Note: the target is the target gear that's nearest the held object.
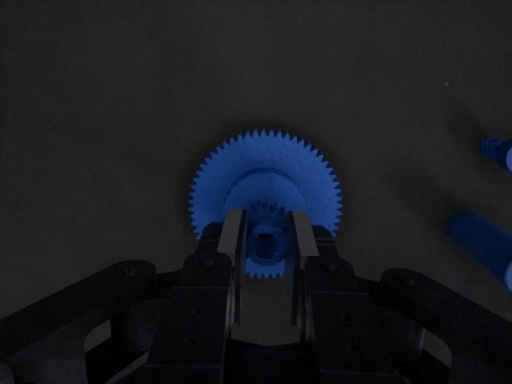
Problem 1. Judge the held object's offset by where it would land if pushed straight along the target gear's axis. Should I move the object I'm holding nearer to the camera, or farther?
I should move it nearer.

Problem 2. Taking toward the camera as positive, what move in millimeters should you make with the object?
4.5 mm

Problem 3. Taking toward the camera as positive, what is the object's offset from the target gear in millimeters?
-4.5 mm
